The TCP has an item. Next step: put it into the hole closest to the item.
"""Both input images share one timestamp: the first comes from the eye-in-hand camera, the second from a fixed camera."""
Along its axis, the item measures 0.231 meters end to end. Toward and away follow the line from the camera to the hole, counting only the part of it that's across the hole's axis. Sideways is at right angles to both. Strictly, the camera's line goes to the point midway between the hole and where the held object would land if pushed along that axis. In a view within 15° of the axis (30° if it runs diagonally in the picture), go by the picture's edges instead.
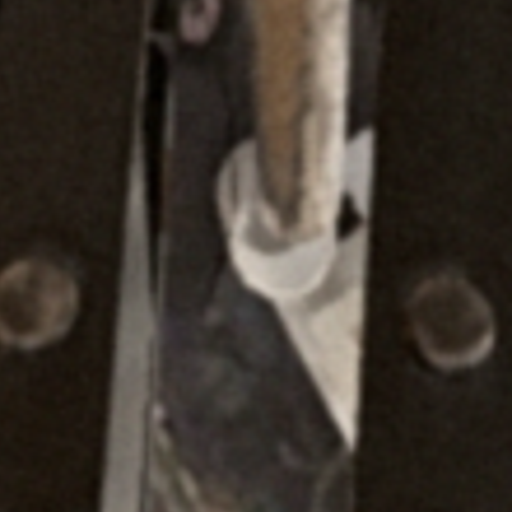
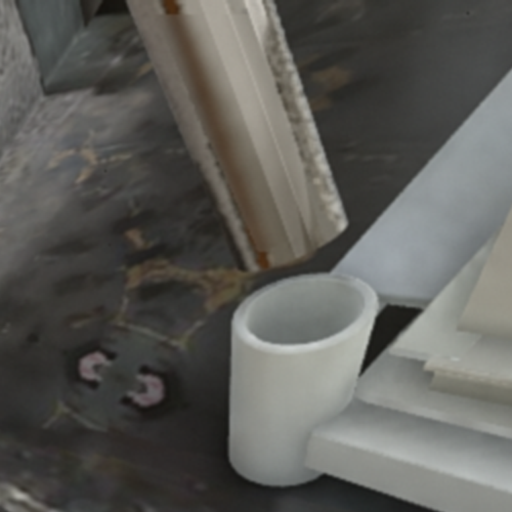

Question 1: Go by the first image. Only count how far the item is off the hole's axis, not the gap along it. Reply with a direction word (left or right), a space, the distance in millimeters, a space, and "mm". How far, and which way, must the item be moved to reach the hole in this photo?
left 2.2 mm
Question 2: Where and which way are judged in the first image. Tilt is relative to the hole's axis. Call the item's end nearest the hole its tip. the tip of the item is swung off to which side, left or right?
right
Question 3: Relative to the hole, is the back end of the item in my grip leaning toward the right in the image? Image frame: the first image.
No
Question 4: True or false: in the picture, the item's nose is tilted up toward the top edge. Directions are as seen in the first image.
False
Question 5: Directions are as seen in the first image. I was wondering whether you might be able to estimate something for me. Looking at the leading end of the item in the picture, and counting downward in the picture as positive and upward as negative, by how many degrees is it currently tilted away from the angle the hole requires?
+26°
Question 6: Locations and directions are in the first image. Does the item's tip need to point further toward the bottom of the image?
No
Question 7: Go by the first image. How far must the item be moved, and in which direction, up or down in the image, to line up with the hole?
8.5 mm down
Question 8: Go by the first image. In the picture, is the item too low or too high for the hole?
It's too high in the picture.
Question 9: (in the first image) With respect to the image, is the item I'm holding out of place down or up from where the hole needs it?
up
